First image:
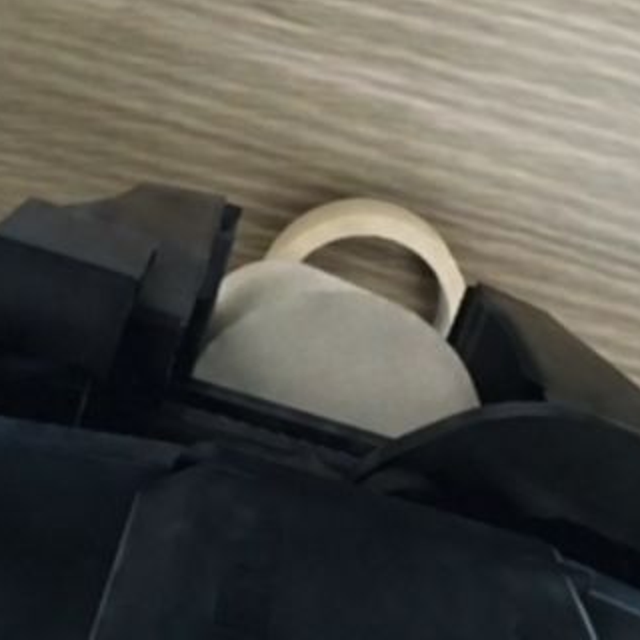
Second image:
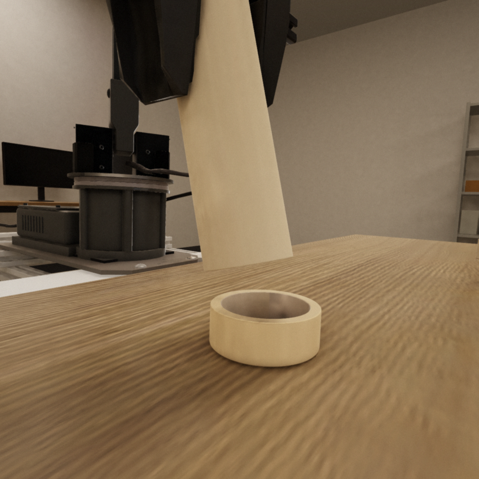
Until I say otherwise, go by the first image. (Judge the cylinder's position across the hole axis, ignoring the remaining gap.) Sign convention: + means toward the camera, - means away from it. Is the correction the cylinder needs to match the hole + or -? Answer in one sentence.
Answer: The correction is -.
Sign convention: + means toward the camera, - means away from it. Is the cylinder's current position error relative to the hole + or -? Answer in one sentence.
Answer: The error is +.
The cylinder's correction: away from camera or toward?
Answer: Away from the camera.
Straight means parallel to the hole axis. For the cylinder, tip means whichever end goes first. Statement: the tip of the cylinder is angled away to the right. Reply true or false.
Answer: false
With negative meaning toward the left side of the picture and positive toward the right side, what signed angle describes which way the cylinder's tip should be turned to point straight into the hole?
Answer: +5°
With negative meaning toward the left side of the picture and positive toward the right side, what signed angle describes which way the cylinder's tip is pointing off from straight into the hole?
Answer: -5°
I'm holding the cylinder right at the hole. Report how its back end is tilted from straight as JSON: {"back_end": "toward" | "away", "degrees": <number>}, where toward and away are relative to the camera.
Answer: {"back_end": "toward", "degrees": 13}
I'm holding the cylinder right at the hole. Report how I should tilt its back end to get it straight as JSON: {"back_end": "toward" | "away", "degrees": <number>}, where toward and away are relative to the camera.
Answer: {"back_end": "away", "degrees": 13}
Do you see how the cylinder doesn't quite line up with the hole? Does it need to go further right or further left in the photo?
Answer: It needs to go further right.
